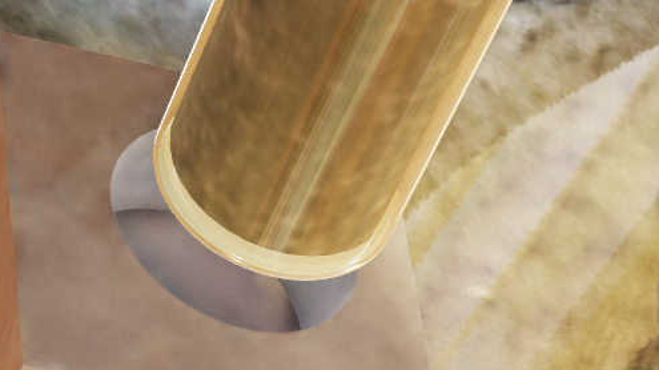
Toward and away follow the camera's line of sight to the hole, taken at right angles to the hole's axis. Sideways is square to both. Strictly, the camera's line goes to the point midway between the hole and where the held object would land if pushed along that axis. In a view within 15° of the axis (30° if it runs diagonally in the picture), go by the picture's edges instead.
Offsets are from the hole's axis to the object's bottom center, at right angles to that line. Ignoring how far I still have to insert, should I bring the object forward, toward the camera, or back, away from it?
I should bring it forward.

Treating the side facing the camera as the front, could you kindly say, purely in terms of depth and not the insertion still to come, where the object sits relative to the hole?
Behind it

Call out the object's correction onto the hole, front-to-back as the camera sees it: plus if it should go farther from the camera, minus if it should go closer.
-7.8 mm

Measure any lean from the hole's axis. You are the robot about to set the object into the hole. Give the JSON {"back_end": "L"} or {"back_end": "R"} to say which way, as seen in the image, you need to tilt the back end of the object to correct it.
{"back_end": "R"}

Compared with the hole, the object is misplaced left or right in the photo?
Right
